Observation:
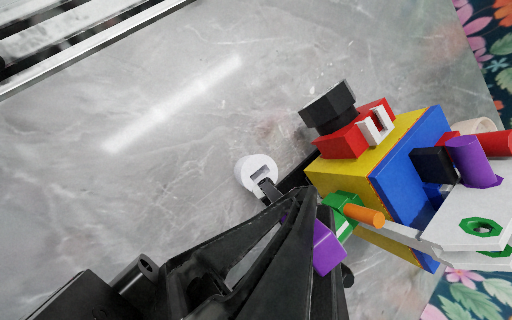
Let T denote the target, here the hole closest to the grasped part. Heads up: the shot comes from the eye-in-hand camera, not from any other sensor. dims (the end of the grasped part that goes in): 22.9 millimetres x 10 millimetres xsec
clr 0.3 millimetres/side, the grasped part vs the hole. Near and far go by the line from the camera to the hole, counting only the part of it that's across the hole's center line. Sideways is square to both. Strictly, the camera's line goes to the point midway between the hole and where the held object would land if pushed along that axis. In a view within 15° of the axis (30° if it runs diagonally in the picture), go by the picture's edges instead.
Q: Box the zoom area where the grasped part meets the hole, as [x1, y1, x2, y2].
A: [220, 130, 320, 230]
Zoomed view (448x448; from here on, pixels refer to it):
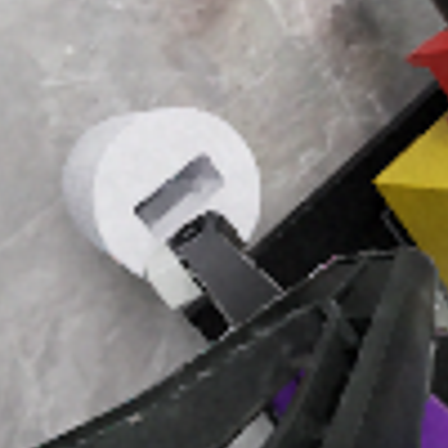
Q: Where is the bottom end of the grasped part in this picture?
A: (187, 246)
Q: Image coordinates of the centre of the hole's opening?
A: (180, 195)
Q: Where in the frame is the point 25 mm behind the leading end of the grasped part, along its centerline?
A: (211, 275)
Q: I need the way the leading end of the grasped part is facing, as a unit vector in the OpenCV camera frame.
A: [-0.16, -0.08, 0.98]
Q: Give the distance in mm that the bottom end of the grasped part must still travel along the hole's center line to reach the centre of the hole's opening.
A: Unclear from this far: roughly 0 to 13 mm. A closer look would settle it.
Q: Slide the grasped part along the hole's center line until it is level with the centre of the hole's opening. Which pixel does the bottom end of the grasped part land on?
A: (185, 245)
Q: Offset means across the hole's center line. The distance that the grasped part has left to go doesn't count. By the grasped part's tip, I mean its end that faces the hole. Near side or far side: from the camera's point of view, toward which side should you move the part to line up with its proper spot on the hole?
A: Near side
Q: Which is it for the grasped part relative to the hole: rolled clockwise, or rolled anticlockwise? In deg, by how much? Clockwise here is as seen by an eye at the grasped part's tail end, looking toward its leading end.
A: 0°
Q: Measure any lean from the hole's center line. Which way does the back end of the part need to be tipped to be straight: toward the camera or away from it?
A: The back end needs to be tipped away from the camera.
